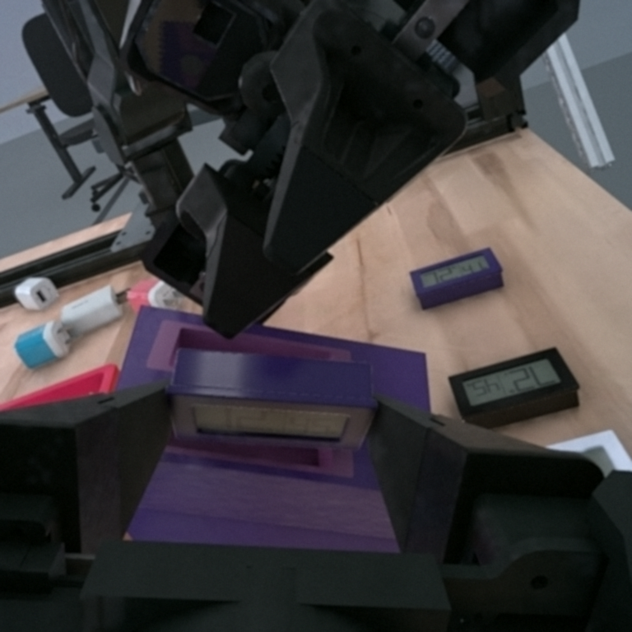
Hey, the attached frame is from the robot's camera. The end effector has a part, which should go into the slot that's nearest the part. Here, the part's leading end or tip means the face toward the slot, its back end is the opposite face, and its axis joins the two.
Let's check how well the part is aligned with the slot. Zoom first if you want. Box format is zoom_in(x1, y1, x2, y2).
zoom_in(90, 282, 440, 632)
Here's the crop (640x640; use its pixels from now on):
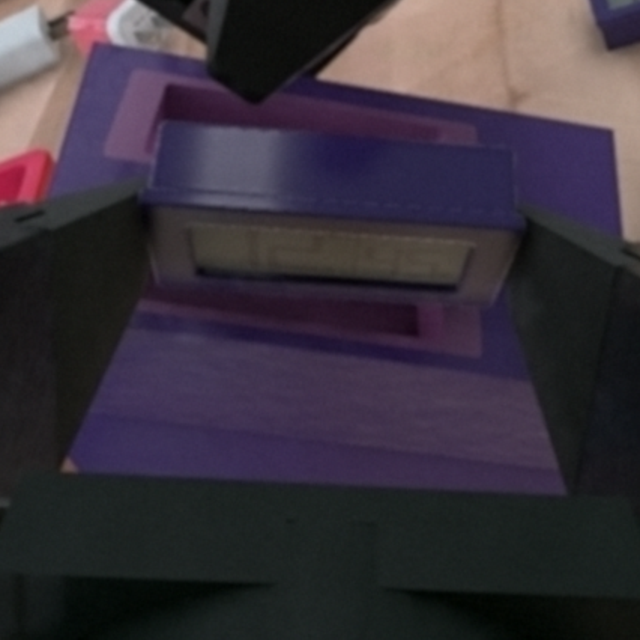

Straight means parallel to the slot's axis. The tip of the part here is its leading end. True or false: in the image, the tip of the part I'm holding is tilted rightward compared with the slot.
True

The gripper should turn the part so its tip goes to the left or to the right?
So the tip goes to the left.

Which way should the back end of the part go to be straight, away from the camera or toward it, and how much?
Away from the camera, 7 degrees.

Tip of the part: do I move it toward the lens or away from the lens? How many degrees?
Toward the lens, 7°

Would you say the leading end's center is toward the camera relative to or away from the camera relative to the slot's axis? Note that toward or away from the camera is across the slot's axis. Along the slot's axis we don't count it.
Toward

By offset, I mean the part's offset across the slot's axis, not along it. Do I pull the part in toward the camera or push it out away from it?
Push it out away from the camera, 1 mm.

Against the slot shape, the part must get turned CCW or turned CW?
CW

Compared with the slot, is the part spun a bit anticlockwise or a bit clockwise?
anticlockwise

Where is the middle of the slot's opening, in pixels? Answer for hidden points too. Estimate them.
[284, 274]

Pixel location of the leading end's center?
[328, 258]

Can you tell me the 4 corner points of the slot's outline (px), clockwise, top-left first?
[129, 208], [445, 256], [442, 341], [107, 294]

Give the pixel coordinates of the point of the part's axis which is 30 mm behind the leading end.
[336, 179]

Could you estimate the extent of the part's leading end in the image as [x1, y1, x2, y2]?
[156, 209, 489, 309]

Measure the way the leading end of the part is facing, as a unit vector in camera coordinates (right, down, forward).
[-0.10, 0.55, 0.83]

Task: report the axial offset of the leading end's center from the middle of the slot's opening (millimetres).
11 mm

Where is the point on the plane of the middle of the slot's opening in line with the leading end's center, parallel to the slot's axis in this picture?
[319, 287]
